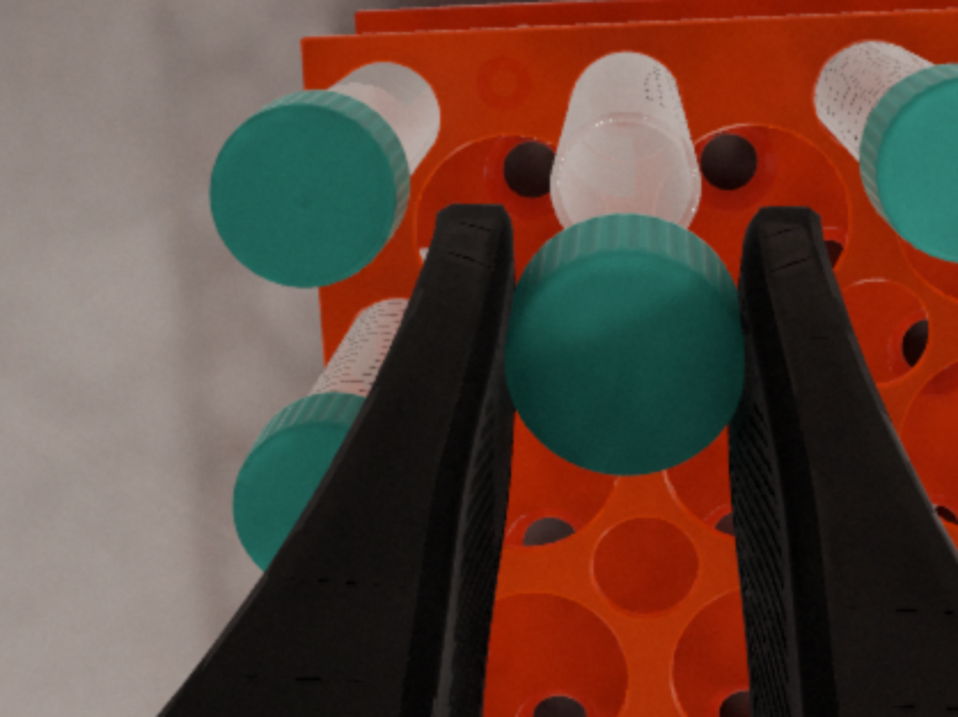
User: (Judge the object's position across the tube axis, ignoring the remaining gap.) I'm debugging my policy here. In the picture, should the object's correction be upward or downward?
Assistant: Upward
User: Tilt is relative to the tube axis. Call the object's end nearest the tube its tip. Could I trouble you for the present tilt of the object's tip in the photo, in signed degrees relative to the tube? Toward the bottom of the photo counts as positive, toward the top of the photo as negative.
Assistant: -5°
